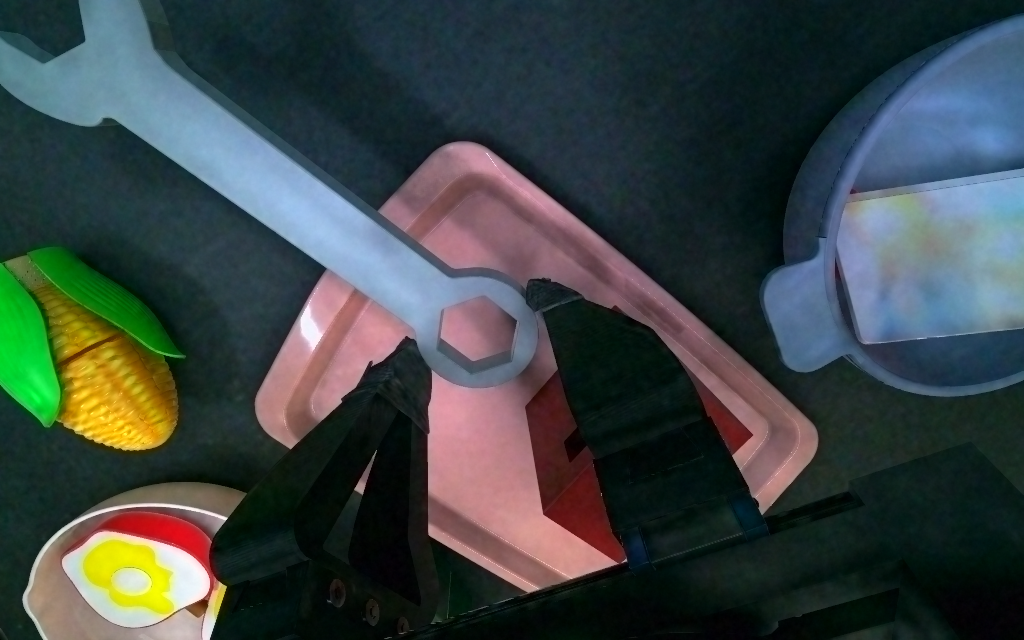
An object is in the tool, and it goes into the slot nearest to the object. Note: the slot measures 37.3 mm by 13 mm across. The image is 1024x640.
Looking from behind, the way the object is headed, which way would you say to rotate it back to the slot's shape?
Counterclockwise.
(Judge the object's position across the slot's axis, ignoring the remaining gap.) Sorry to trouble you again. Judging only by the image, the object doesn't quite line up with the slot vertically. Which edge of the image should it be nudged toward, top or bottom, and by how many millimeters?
Top, 2.2 mm
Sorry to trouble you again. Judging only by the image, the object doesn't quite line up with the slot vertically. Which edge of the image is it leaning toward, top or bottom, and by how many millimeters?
Bottom, 2.2 mm
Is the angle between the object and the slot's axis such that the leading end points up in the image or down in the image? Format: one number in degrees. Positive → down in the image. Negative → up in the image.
0
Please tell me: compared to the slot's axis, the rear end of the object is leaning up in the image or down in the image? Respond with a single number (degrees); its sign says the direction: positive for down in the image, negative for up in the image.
0
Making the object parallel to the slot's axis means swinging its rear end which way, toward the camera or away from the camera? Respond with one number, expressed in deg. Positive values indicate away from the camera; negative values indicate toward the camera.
+1
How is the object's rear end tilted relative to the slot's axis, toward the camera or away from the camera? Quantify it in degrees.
1° toward
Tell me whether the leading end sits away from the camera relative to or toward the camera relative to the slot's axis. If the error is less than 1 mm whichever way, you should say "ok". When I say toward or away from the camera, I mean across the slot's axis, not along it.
Away
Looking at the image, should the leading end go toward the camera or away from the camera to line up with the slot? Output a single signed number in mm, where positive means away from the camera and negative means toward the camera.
-4.3
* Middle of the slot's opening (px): (603, 412)
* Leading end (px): (524, 362)
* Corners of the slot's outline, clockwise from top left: (636, 363), (648, 379), (569, 463), (563, 441)
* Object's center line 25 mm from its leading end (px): (462, 317)
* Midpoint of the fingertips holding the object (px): (474, 317)
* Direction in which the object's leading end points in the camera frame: [0.77, 0.58, 0.25]
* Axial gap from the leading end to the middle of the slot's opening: 30.7 mm
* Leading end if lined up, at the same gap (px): (531, 359)
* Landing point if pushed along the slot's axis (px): (594, 414)
